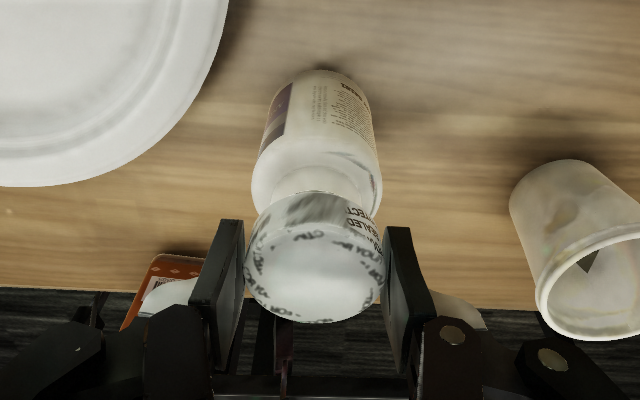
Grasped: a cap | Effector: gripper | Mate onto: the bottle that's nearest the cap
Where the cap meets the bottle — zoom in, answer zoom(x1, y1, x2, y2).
zoom(240, 120, 440, 320)
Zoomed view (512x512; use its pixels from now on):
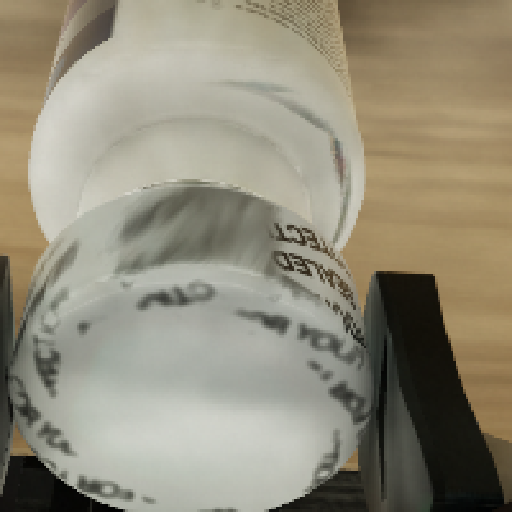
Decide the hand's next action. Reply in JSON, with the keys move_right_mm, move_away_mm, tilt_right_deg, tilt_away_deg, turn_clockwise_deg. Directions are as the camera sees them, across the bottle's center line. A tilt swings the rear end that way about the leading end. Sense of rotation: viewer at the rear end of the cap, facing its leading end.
{"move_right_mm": -0.2, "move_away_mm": -0.3, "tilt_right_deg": 0, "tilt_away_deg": -1, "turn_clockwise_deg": 0}
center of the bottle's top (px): (192,285)
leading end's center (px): (192,308)
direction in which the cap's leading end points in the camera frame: [0.02, -0.59, 0.80]
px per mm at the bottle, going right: 8.2
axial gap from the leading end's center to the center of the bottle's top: 4 mm
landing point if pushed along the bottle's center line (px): (193,286)
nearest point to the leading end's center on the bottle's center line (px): (191,307)
